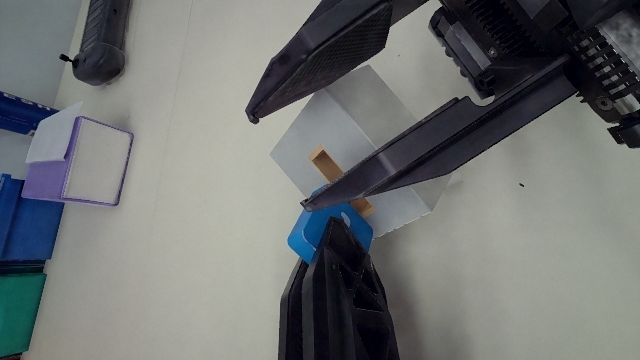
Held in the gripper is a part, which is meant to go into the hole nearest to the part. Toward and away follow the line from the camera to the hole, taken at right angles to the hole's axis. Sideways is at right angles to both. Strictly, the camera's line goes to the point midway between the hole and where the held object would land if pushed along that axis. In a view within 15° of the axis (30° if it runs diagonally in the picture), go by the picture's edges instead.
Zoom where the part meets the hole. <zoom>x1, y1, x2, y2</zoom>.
<zoom>250, 110, 420, 280</zoom>
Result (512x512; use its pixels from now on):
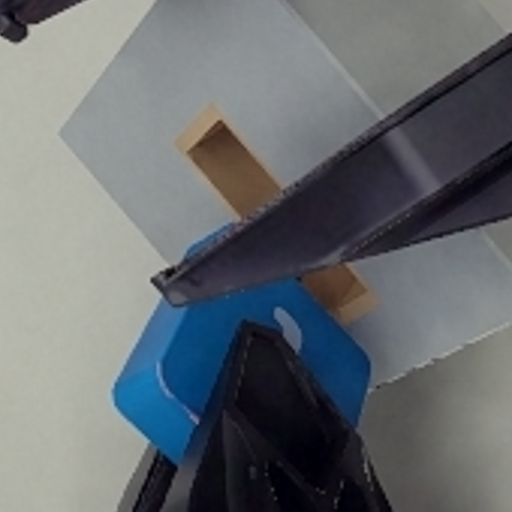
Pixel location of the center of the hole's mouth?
(274, 220)
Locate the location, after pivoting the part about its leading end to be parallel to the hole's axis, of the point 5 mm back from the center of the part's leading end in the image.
(267, 318)
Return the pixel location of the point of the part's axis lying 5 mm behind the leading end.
(275, 323)
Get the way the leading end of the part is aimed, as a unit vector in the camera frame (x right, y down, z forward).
[0.32, -0.59, 0.74]
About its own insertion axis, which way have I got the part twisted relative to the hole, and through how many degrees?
Clockwise, through 9 degrees.
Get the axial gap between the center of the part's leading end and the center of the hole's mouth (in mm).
4
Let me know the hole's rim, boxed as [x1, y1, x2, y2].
[186, 117, 368, 317]
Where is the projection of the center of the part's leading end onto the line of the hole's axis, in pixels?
(260, 232)
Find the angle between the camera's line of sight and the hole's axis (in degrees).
44
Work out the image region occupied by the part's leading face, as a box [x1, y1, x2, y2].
[193, 214, 374, 378]
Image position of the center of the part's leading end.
(284, 300)
